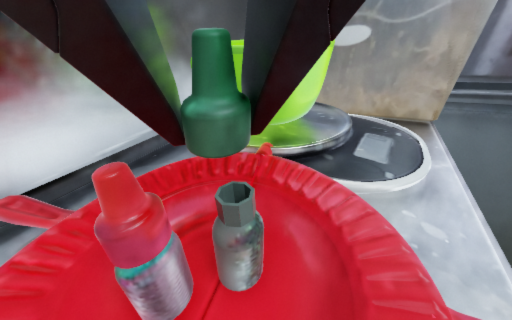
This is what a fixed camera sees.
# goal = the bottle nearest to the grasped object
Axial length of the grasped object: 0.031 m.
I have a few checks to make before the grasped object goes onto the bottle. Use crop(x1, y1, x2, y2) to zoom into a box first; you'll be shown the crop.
crop(80, 0, 370, 290)
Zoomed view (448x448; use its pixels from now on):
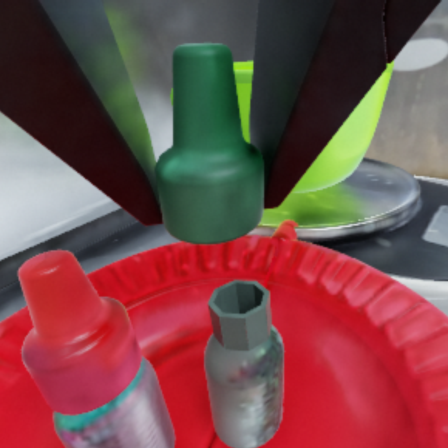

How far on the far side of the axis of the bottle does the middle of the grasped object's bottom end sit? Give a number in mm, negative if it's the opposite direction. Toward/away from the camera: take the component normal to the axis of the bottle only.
-4

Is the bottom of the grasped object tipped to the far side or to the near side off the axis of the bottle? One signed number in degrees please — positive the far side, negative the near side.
+6

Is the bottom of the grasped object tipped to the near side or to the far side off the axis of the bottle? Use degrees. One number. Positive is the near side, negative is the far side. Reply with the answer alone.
-6

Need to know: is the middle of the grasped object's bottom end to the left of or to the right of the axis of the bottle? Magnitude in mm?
3 mm left

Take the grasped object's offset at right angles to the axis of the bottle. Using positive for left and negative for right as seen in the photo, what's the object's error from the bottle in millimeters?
+3 mm

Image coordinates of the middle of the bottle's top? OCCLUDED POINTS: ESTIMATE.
(238, 297)

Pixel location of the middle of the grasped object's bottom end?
(215, 219)

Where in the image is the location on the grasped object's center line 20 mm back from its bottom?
(201, 118)

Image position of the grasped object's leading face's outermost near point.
(218, 247)

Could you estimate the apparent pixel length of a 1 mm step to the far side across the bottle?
2.4

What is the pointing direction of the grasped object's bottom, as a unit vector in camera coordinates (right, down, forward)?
[0.01, 0.81, 0.58]

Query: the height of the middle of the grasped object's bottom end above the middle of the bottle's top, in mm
24

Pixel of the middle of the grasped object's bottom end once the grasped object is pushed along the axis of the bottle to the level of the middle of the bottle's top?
(228, 308)

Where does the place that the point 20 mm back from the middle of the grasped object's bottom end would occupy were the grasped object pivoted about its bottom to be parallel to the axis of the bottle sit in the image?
(199, 116)
